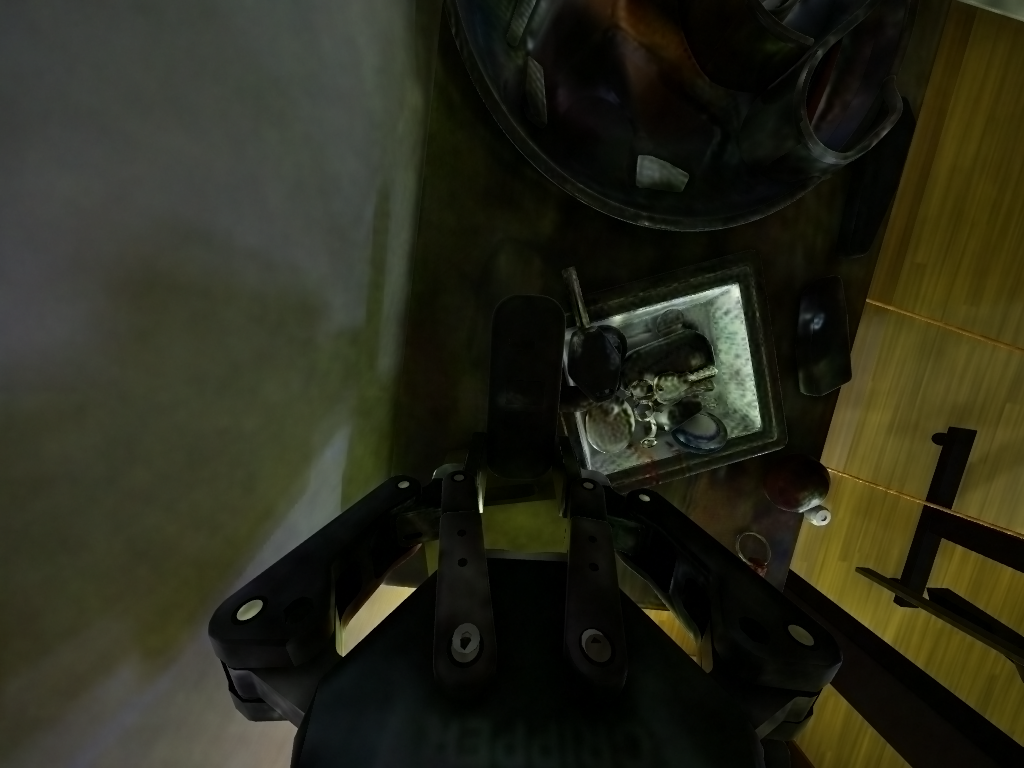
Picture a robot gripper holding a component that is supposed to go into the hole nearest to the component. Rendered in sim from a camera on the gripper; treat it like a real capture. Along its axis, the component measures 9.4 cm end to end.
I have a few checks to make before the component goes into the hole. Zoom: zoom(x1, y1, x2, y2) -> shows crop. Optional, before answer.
zoom(350, 240, 630, 520)
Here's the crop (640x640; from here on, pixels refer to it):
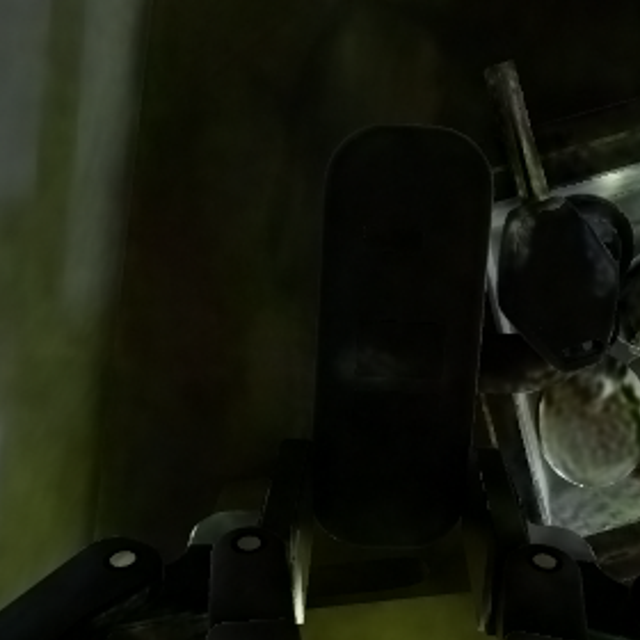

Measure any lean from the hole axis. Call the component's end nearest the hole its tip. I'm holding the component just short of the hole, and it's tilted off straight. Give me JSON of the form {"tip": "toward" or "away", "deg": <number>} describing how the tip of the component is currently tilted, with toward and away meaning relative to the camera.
{"tip": "away", "deg": 2}

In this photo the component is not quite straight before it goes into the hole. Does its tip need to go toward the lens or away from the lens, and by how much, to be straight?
Toward the lens, 2°
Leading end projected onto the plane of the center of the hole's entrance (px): x=386, y=575

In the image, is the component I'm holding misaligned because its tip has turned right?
No

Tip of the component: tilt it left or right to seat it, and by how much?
Right by 8°
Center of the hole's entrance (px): x=347, y=577

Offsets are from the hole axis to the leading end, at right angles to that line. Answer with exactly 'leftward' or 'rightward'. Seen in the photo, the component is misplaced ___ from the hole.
rightward
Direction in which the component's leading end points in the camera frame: [-0.06, 0.99, 0.15]
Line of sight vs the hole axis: 63°

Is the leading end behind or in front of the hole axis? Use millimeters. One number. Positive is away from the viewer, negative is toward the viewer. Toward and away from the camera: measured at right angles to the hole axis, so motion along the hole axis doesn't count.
-0.6
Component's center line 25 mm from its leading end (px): x=391, y=440
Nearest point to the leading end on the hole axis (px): x=344, y=547
